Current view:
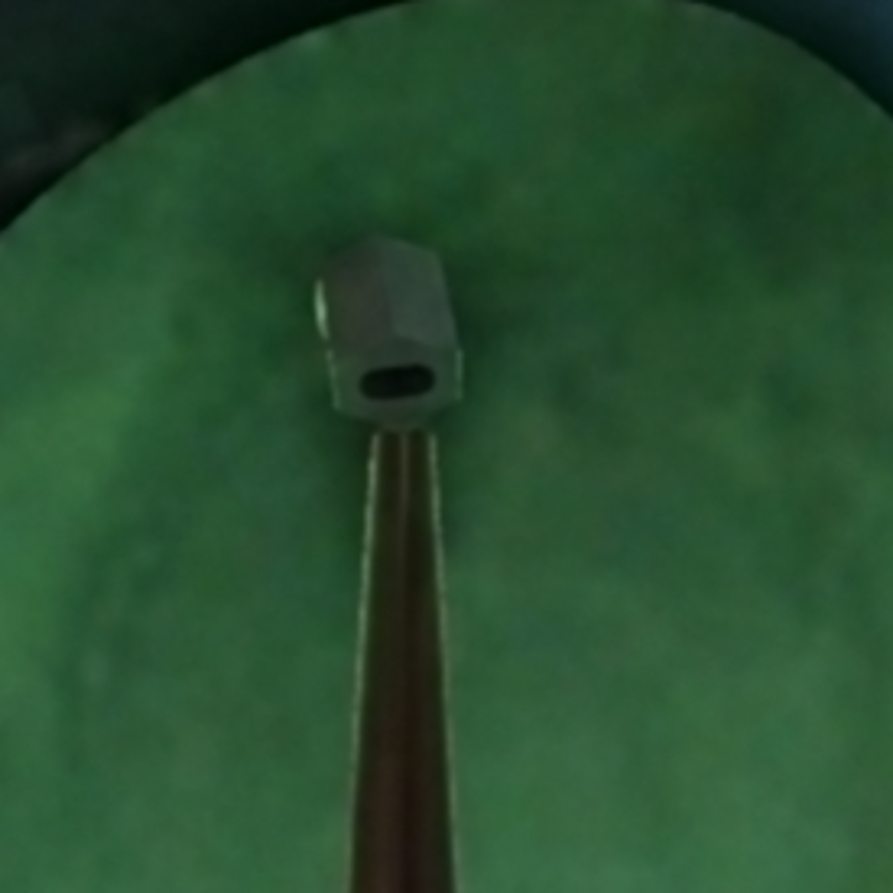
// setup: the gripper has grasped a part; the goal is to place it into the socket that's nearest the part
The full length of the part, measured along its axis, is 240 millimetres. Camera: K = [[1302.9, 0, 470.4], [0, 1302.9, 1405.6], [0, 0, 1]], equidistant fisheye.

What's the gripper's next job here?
Tilt the part's rear end 4 degrees right and 19 degrees away from the camera, pivoting on its leading end. Move the part 4 mm toward the camera. Then push it straight in.
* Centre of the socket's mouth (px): x=397, y=382
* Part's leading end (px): x=403, y=439
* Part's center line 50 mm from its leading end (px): x=402, y=658
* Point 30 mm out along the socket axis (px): x=424, y=544
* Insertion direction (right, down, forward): [-0.13, -0.99, 0.01]
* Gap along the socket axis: 8 mm
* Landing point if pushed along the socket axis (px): x=396, y=401
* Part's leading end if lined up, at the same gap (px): x=404, y=421
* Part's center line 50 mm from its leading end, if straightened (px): x=453, y=746
